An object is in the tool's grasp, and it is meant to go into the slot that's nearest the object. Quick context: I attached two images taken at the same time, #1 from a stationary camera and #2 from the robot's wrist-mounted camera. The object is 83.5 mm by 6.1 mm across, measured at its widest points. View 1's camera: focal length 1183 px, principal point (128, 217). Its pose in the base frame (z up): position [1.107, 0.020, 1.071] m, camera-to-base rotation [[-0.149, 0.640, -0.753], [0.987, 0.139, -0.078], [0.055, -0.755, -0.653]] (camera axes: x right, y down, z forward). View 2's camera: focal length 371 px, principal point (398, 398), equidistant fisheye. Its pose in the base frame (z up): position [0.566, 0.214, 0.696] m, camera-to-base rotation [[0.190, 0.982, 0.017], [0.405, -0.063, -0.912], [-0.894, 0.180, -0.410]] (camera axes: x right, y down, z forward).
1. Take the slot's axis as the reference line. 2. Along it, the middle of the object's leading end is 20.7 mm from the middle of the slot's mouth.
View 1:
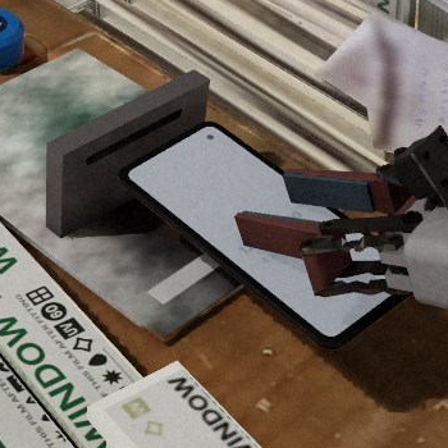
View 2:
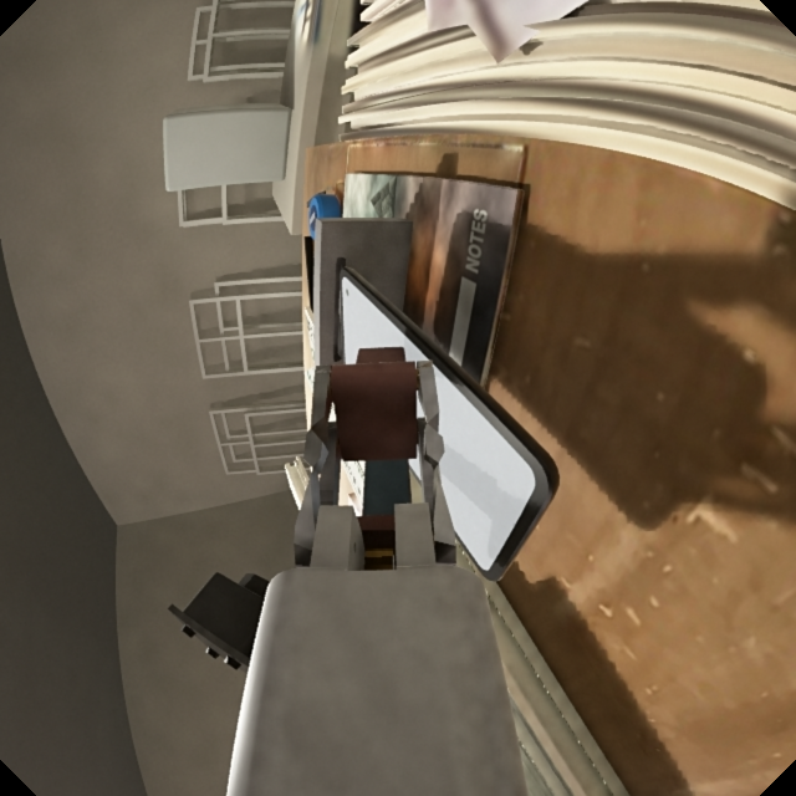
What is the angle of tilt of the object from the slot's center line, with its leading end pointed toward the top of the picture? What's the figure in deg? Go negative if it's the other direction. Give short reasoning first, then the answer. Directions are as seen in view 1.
Leading end at (161, 147)
50 mm back along its center line: (215, 188)
If it were straight, that would be at (218, 185)
The difference has a component of 3.8 px toward the bottom of the picture
At about 1.64 px/mm, that's 3.8 / 1.64 = 2.3 mm
Its back end leans asin(2.3 / 50) = 3° that way, so its leading end points toward the top of the picture
Answer: 3
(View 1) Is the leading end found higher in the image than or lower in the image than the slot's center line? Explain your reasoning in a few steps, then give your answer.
Leading end at (161, 147), slot at (135, 136)
Gap along the axis ≈ 20.7 mm
Pushed straight in, it lands at (139, 131)
Its miss has a component of 6.1 px toward the top of the picture
Scale that way ≈ 1.56 px/mm
Offset = 6.1 / 1.56 = 3.9 mm
Answer: higher
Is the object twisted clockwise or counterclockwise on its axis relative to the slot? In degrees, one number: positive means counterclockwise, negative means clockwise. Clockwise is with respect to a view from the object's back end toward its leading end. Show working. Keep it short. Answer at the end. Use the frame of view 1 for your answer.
Across its leading end, its midline runs from (119, 171) to (202, 123)
Matched to the slot, that would run from (119, 167) to (201, 127)
So it's rolled about 5° counterclockwise
Answer: 5
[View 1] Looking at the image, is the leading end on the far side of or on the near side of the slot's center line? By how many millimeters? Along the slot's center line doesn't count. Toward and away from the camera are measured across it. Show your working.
View 1: leading end at (161, 147), slot at (135, 136)
View 2: leading end at (344, 319), slot at (339, 312)
Let g be the gap along the axis, d the offset away from view 1's camera, and s the offset downward in view 1
s ≈ -3.9 mm
In view 1 it looks 17.3 mm out along the axis: 0.83 g + 0.56 d = 17.3
In view 2 it looks -0.2 mm across the axis (right is positive): 0.99 d + 0.12 s = -0.2
Solving: g = 20.7 mm, d = 0.3 mm
Answer: 0.3 mm to the far side
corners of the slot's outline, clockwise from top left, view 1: (86, 157), (182, 108), (181, 116), (86, 166)
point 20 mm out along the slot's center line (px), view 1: (157, 151)
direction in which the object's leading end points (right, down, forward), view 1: [-0.65, -0.54, 0.53]
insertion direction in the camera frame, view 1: [-0.68, -0.51, 0.53]
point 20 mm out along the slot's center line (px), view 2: (347, 323)
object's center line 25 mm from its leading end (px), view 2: (358, 336)
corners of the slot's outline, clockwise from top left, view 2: (336, 257), (346, 256), (341, 360), (333, 362)
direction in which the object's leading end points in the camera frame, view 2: [-0.45, -0.59, 0.67]
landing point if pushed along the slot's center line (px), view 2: (335, 308)
